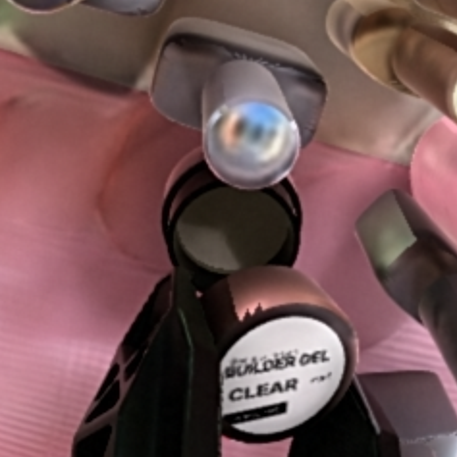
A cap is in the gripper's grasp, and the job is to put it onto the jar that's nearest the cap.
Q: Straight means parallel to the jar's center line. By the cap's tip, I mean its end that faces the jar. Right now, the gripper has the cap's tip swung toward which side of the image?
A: Left
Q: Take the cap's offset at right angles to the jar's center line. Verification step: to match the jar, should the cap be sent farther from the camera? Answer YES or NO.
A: NO
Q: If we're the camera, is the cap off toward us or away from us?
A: away from us
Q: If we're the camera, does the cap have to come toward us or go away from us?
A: toward us
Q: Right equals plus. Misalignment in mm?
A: 2.4 mm
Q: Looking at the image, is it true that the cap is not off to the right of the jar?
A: No
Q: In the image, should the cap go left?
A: Yes
